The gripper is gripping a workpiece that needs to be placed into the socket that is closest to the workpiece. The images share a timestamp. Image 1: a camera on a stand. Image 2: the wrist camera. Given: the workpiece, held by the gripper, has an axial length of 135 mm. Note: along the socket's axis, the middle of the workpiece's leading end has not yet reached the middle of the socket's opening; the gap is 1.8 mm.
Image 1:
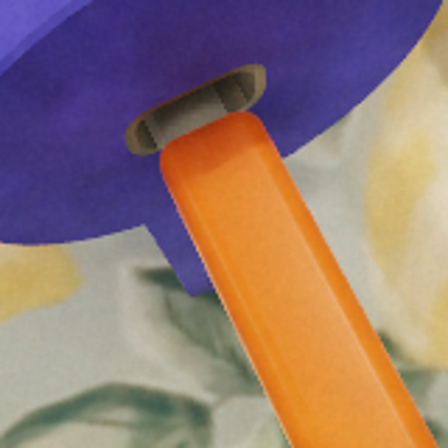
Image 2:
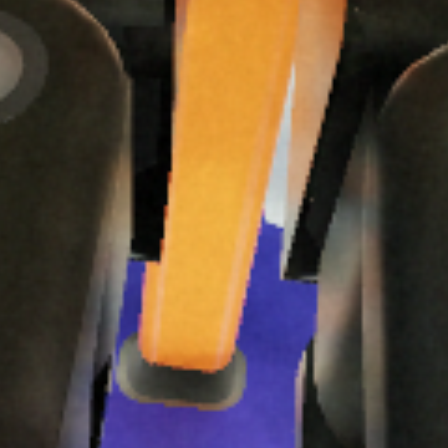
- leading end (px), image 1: [202, 133]
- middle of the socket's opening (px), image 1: [195, 112]
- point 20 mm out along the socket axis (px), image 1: [284, 287]
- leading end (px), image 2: [185, 350]
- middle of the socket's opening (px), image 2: [181, 369]
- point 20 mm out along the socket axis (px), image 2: [195, 262]
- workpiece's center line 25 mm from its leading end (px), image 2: [204, 224]
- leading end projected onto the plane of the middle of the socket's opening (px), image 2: [184, 358]
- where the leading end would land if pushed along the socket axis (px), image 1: [195, 118]
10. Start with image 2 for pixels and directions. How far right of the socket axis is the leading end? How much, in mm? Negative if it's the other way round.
0.1
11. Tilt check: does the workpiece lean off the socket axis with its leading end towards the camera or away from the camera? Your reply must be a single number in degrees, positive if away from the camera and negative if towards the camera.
5
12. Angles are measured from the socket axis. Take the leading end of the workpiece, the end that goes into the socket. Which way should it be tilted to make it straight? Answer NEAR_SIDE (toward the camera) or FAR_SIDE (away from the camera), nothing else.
NEAR_SIDE
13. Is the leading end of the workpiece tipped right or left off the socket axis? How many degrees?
1° left
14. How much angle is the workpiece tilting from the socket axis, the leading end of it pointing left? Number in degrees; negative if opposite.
1
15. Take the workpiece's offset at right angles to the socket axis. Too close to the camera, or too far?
Too far.
